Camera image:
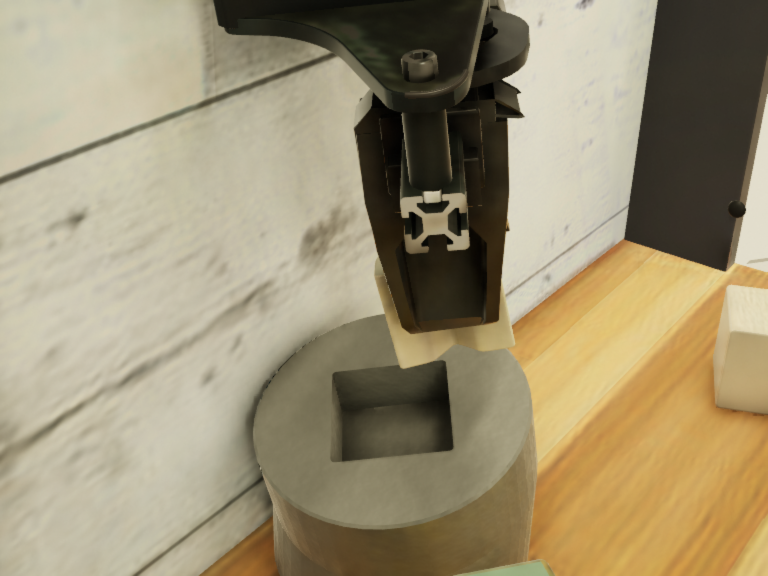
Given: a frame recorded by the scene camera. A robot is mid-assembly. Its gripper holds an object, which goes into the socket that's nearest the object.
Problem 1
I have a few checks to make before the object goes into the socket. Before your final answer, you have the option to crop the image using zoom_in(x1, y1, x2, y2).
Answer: zoom_in(230, 146, 660, 576)
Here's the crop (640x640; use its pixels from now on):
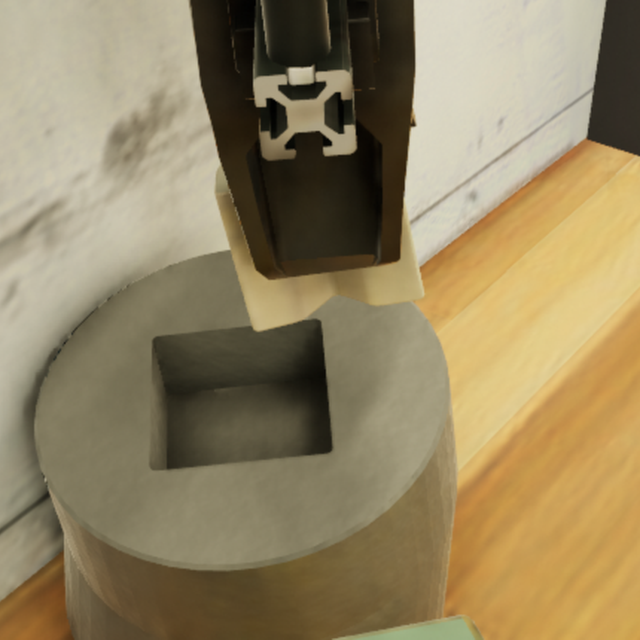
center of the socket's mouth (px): (238, 392)
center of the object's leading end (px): (331, 266)
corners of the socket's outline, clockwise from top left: (152, 336), (323, 317), (332, 452), (148, 471)
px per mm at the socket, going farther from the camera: 4.7
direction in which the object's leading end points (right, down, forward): [0.23, 0.80, 0.55]
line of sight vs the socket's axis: 42°
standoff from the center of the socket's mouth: 26.6 mm
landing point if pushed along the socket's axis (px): (350, 384)
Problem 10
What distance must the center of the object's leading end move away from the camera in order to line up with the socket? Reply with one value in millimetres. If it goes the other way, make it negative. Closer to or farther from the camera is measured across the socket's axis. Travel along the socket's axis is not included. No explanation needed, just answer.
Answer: 2.7
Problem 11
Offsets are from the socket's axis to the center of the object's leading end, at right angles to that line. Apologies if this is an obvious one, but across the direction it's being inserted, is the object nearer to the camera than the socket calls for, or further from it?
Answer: nearer
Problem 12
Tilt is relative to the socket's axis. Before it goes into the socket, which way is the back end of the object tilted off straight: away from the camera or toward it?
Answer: The back end is tilted 9° away from the camera.
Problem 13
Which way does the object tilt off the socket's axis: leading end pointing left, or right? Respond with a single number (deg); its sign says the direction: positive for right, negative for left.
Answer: 4
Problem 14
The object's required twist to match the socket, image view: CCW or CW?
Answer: CW
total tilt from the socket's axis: 9°
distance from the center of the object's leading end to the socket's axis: 17.7 mm
